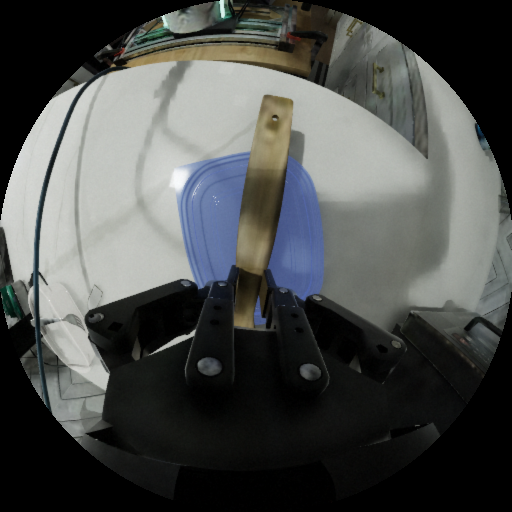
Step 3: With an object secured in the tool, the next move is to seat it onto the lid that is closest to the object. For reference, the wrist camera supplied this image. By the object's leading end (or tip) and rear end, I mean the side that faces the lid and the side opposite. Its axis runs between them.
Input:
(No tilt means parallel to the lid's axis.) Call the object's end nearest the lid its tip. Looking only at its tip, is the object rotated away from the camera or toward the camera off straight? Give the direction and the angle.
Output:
Toward the camera, 4.8°
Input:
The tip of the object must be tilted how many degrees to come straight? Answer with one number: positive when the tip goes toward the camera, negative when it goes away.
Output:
-4.8°
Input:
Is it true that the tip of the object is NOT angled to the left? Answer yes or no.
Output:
yes
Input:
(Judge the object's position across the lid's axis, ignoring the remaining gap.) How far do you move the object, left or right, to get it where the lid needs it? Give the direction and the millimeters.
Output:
10 mm right
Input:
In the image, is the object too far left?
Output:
Yes
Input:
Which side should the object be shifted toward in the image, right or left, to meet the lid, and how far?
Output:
Right, 10 mm
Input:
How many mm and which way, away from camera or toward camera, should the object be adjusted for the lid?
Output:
15 mm toward the camera.
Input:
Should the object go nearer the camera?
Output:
Yes
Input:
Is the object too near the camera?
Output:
No
